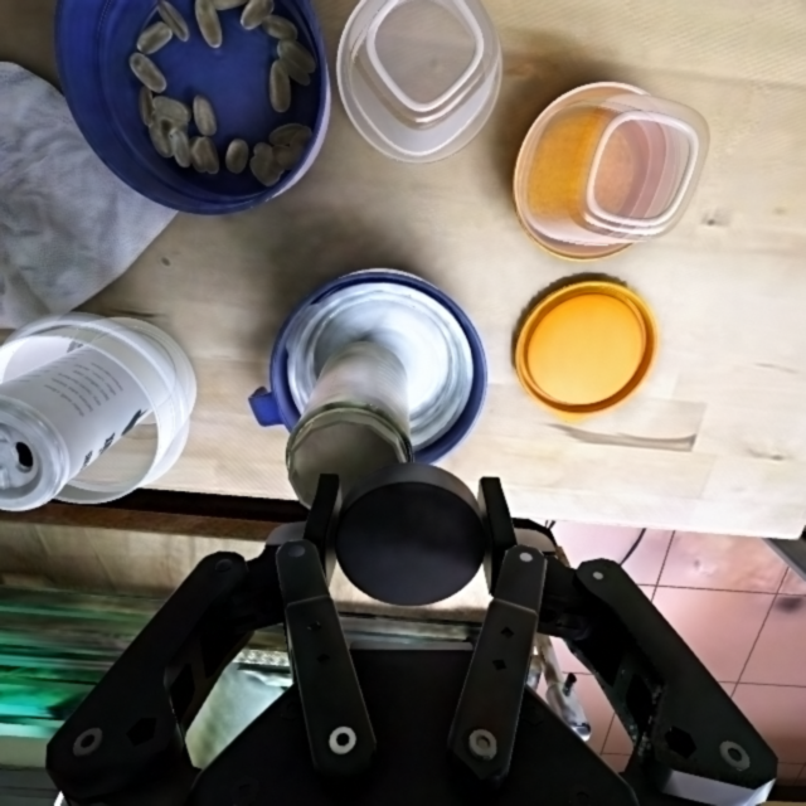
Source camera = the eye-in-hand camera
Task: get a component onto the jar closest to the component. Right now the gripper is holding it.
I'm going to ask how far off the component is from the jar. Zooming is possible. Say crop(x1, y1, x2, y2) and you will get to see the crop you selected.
crop(240, 330, 640, 730)
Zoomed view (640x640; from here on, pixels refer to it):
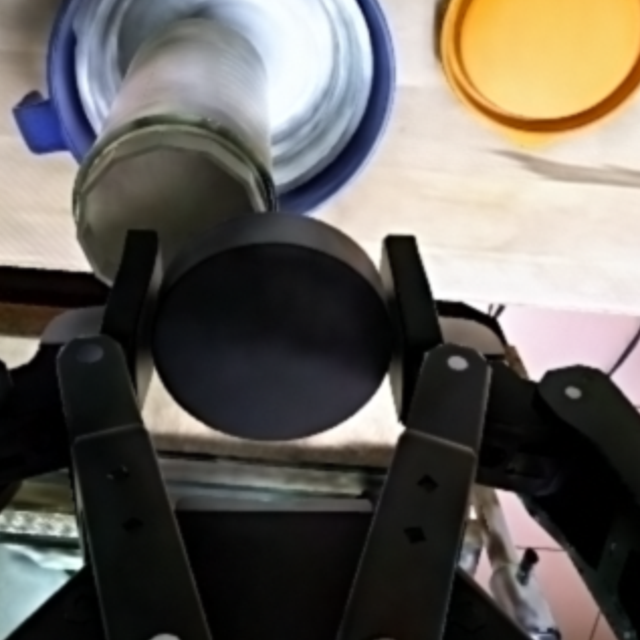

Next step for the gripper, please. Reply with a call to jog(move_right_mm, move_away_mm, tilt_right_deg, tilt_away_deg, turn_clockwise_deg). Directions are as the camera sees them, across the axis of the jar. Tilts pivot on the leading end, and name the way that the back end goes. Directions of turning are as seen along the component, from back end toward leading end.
jog(-23.8, -9.0, 1, 0, 0)

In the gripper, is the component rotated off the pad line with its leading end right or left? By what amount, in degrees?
0 degrees

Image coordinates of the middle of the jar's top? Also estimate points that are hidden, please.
(170, 230)

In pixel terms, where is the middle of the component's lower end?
(271, 312)

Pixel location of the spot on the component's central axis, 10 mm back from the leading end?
(271, 341)

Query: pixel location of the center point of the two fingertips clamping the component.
(270, 256)

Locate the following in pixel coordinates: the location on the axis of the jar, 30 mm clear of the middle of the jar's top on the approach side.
(156, 306)

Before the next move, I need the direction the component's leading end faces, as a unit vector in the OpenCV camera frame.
[0.01, -0.37, 0.93]

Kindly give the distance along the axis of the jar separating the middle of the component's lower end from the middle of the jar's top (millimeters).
16.6 mm

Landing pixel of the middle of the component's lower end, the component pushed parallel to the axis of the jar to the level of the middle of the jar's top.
(270, 271)
